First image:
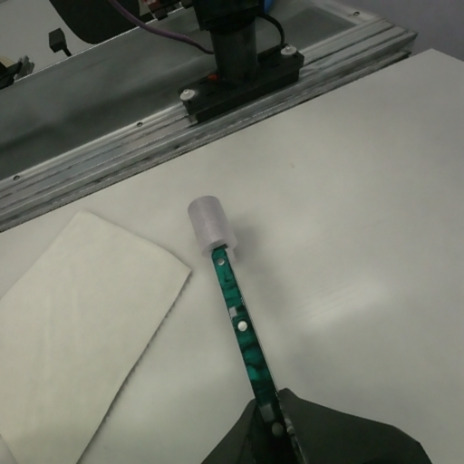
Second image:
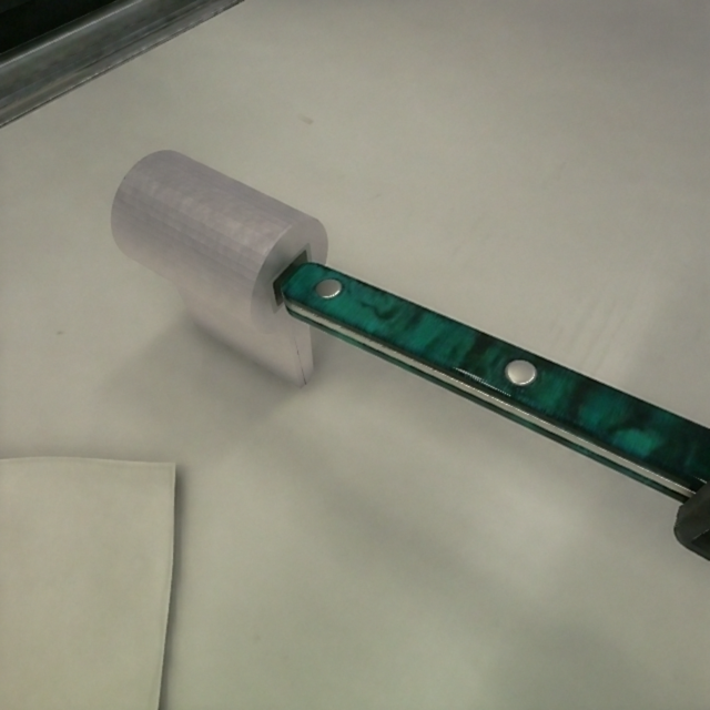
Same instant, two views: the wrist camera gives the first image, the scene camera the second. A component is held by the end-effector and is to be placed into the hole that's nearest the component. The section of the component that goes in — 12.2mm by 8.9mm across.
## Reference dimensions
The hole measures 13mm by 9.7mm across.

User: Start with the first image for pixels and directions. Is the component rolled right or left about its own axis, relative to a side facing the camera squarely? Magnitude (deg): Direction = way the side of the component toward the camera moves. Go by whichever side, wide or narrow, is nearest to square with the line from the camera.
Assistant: Unclear from this view: probably between 30° left and 1° right. I'd look again from closer, or from another side.

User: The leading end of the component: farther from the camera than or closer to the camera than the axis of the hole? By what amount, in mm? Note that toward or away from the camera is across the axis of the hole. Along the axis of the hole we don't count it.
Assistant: 0.2 mm closer

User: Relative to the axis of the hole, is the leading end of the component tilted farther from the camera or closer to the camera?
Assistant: farther

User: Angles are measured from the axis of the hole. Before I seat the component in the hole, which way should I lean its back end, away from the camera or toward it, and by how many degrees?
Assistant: Away from the camera, by 6 degrees.

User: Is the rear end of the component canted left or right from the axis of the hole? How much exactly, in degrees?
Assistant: 1° left

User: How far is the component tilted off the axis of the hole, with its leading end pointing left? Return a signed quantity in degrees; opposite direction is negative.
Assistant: -1
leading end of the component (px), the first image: [218, 250]
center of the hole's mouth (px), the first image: [219, 248]
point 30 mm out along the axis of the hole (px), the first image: [233, 283]
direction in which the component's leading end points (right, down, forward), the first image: [-0.32, -0.76, 0.56]
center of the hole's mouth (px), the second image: [291, 278]
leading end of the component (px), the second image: [290, 283]
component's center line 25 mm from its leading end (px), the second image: [378, 323]
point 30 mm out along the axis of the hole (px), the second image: [398, 334]
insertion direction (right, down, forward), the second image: [-0.83, -0.46, 0.32]
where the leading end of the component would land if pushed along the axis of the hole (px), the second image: [286, 281]
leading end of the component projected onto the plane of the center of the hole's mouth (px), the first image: [217, 249]

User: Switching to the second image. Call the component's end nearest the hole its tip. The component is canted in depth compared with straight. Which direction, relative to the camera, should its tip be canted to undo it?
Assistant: Toward the camera

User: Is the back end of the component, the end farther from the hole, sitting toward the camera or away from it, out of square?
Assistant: Toward the camera

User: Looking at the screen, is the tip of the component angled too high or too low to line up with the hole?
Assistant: Too low
